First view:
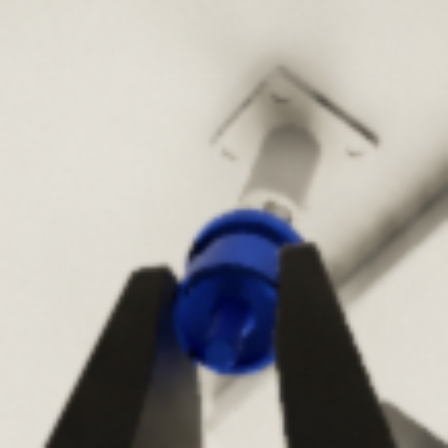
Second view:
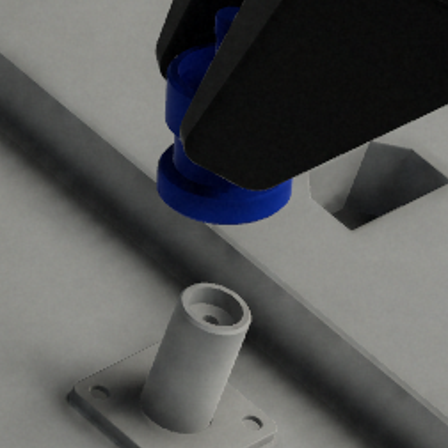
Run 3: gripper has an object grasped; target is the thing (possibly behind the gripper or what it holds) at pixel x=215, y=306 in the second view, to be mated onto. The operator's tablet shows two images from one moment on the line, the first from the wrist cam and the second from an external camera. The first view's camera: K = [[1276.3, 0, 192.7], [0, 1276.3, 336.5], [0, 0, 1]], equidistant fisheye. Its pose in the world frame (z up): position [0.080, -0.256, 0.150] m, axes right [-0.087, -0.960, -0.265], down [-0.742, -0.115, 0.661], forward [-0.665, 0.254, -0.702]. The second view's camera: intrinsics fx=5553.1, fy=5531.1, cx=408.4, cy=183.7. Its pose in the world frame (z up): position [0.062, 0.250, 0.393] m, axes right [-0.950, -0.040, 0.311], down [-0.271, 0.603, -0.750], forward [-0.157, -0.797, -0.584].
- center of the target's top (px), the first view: x=267, y=215
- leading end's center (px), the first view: x=250, y=265
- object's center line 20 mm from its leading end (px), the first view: x=222, y=344
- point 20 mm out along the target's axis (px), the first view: x=228, y=317
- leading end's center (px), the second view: x=224, y=191
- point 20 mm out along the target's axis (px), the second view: x=270, y=168
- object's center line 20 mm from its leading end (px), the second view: x=232, y=30
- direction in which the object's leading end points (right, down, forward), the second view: [-0.06, 0.85, 0.52]
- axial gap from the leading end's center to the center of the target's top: 14 mm
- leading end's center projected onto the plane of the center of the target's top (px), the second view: x=185, y=289
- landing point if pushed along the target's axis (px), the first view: x=277, y=194

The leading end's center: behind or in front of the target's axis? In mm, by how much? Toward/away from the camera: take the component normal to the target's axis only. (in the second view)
behind, 1 mm

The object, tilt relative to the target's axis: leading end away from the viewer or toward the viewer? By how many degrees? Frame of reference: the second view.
toward, 3 degrees

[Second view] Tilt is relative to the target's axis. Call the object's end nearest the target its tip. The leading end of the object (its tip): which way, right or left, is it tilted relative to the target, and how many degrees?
Right, 16°

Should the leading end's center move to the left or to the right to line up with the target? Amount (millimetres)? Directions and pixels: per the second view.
right, 4 mm

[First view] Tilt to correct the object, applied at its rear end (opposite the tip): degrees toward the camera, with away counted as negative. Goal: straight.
-16°
